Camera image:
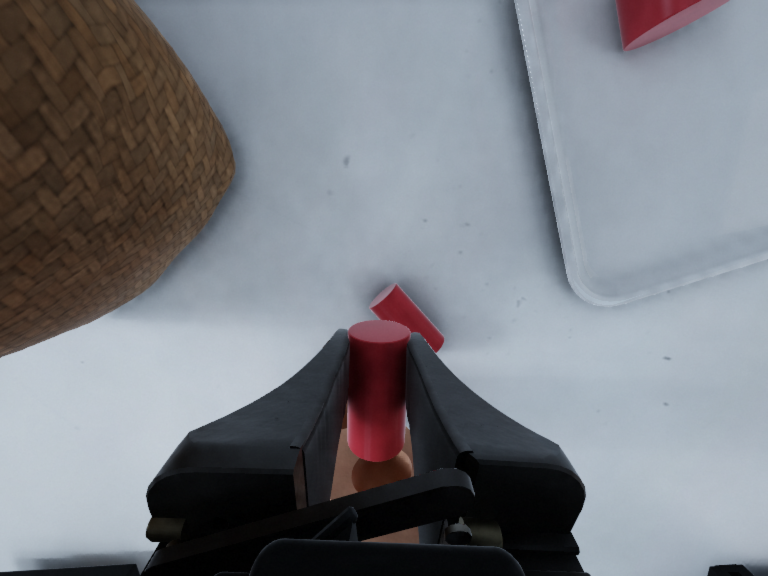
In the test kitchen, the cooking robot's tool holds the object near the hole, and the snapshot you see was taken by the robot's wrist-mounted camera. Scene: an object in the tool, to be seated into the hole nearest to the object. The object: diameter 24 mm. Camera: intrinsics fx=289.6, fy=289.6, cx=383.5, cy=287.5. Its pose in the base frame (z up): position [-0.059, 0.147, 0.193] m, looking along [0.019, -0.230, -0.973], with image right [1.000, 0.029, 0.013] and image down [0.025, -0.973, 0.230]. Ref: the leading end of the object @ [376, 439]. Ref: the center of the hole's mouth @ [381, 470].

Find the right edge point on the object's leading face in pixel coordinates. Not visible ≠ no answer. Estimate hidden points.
[403, 436]

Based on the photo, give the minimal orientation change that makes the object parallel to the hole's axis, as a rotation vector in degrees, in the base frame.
[0, 0, 11]

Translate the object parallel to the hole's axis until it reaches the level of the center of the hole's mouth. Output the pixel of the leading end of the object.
[381, 466]

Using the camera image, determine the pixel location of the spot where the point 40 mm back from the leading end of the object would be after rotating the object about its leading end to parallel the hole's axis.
[359, 352]

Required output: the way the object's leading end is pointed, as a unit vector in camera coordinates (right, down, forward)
[-0.03, 0.97, 0.23]

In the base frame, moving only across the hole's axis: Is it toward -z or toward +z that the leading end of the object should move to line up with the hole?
+z

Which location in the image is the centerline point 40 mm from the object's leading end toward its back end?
[378, 351]

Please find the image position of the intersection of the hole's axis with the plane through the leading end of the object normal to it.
[376, 442]

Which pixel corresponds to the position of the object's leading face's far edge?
[372, 420]

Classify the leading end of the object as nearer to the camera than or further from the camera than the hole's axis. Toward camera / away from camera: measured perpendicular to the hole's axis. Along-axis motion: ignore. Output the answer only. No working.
Further

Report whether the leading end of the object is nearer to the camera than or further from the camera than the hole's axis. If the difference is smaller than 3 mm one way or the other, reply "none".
none

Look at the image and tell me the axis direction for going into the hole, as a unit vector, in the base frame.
[0.18, -0.98, 0.00]

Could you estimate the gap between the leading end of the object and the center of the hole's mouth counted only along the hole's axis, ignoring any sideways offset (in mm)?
14.1 mm

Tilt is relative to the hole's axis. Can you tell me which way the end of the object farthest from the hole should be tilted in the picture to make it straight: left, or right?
Left

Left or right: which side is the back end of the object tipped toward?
Right
